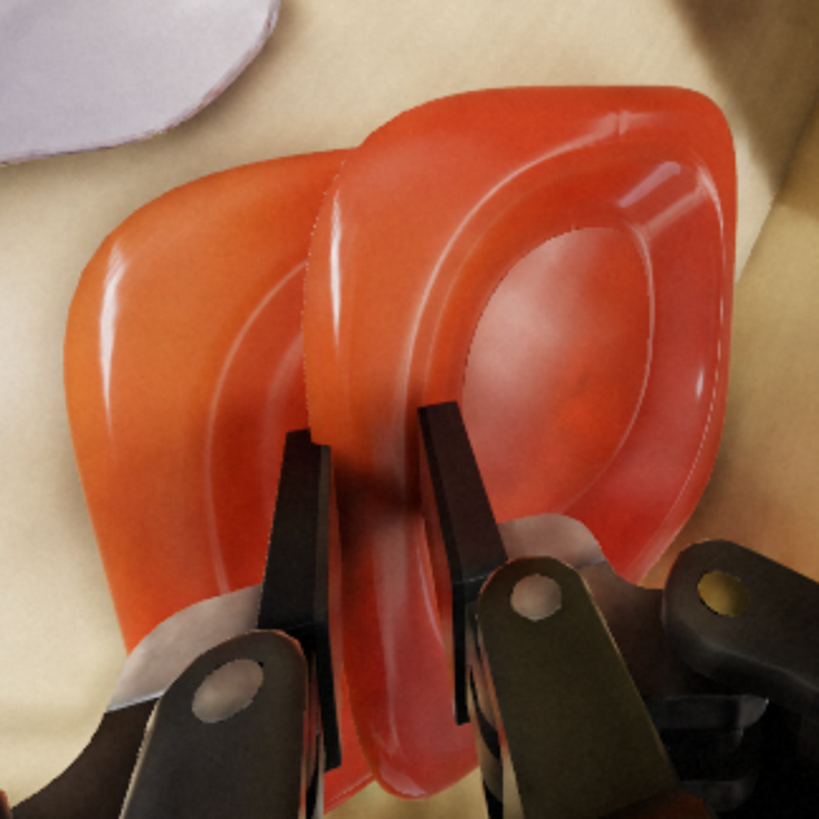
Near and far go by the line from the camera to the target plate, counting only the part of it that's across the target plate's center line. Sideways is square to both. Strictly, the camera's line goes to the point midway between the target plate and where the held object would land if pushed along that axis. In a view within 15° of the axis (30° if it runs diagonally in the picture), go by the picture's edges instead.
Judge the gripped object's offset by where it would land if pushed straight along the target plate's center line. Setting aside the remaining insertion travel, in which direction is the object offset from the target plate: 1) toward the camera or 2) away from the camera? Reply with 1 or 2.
2
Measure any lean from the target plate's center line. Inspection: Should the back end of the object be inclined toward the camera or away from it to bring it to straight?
The back end should be inclined 7° toward the camera.
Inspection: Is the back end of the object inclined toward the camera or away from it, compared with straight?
The back end is inclined 7° away from the camera.
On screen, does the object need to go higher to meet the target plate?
No
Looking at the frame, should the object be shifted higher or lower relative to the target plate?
Lower
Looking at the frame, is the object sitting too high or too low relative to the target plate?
Too high
